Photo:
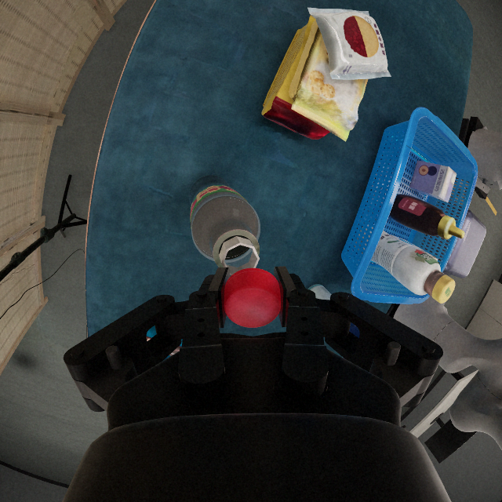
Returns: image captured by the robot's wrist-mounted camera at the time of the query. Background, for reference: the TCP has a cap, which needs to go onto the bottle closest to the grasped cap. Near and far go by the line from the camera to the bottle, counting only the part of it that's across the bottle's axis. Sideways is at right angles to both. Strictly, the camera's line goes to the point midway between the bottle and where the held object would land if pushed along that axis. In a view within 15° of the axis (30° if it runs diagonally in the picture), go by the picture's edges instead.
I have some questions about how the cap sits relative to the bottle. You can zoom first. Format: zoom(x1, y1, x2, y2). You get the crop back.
zoom(190, 230, 310, 350)
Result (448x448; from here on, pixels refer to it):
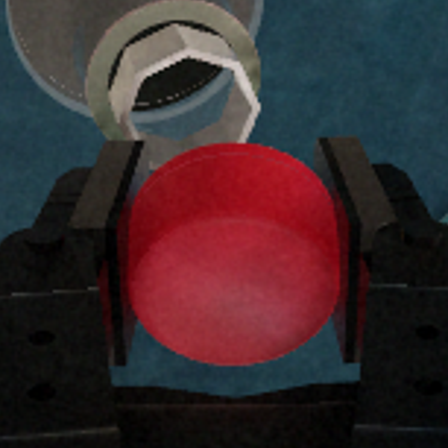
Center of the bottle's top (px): (189, 115)
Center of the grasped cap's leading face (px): (232, 227)
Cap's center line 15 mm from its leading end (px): (234, 294)
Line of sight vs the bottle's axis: 28.3°
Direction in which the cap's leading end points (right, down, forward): [-0.01, -0.48, 0.88]
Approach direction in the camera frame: [-0.24, -0.39, 0.89]
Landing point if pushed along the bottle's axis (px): (192, 139)
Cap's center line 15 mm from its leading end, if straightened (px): (259, 285)
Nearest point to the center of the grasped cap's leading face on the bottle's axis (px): (230, 200)
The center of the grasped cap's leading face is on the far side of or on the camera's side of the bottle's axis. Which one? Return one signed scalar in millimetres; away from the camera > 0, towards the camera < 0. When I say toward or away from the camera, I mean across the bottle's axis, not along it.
4.6
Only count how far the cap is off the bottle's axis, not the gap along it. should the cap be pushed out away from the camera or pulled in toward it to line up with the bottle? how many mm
pulled in toward the camera, 4.6 mm
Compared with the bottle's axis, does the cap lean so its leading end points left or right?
Right
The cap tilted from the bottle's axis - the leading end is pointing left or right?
Right
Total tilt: 14.2°
